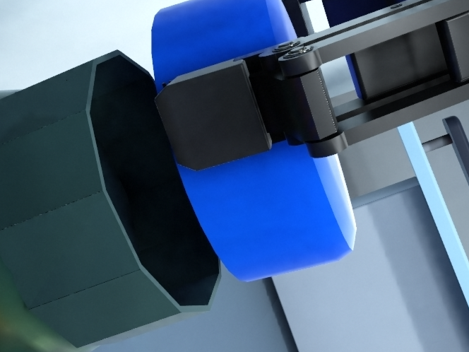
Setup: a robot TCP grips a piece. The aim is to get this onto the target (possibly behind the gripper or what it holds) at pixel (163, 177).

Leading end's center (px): (209, 142)
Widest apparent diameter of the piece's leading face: 285 px
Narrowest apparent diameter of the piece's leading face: 65 px
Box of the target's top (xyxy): [87, 49, 221, 313]
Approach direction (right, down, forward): [-0.91, 0.36, 0.18]
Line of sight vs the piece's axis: 77°
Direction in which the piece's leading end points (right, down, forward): [-0.94, 0.30, 0.13]
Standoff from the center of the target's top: 10 mm
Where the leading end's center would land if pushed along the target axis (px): (174, 155)
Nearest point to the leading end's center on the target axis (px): (200, 162)

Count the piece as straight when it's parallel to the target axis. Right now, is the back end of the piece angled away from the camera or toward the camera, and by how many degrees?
Away from the camera, 3 degrees

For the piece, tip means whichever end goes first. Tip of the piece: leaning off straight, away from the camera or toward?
Toward

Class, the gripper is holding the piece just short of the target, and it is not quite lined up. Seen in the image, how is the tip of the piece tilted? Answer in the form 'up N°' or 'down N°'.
up 4°

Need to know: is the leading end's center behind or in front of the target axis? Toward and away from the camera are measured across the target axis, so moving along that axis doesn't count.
Behind

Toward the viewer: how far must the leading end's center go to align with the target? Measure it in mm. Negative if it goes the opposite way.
+14

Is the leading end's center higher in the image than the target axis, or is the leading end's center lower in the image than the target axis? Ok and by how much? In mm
Higher, 4 mm

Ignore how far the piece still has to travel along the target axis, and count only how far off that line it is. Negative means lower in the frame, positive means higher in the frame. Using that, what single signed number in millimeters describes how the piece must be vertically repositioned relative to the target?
-4 mm
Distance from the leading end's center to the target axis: 15 mm
